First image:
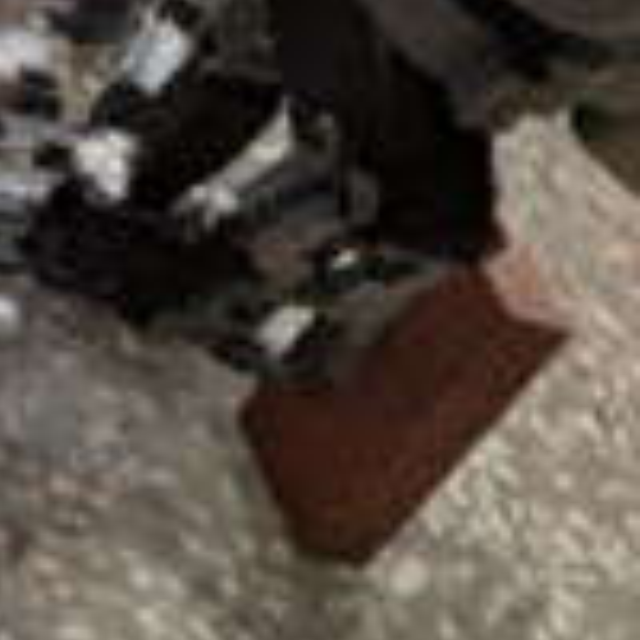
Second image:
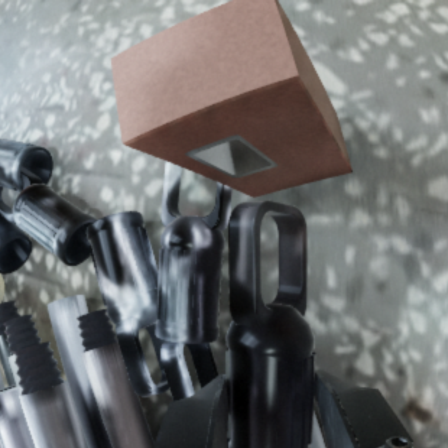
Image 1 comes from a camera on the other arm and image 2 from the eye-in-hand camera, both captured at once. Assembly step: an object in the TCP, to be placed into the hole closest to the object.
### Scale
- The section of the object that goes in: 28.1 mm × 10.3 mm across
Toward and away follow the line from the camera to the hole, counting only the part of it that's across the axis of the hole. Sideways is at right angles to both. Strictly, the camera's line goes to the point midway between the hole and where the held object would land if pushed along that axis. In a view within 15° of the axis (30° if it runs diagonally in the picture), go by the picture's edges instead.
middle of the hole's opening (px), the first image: (367, 320)
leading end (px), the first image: (329, 341)
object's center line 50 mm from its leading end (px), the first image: (169, 271)
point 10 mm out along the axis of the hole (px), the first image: (341, 313)
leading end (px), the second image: (270, 203)
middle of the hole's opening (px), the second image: (236, 159)
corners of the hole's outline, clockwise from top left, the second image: (192, 154), (237, 138), (272, 164), (235, 176)
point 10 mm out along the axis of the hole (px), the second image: (242, 190)
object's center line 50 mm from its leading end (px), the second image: (266, 365)
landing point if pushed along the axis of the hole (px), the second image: (259, 156)
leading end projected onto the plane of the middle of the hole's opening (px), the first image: (369, 351)
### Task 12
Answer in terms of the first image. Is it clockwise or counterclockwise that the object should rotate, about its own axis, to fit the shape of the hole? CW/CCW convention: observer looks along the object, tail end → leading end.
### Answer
clockwise
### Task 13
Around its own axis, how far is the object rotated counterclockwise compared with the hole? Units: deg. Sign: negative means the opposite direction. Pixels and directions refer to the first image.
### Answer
18
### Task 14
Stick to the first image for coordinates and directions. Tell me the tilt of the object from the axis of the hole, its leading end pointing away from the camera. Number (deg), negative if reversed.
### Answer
-11
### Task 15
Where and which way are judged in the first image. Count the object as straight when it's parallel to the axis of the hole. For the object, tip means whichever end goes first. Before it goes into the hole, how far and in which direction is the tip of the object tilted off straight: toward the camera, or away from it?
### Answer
11° toward the camera
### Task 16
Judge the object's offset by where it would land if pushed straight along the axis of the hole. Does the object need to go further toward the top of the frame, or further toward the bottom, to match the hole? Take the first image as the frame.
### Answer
Further toward the top
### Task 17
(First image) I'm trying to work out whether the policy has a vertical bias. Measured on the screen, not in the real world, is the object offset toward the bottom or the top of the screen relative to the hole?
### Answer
Bottom
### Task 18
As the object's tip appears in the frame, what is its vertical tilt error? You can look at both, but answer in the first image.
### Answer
Tip tilted down
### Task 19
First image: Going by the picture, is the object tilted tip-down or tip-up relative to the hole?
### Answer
tip-down
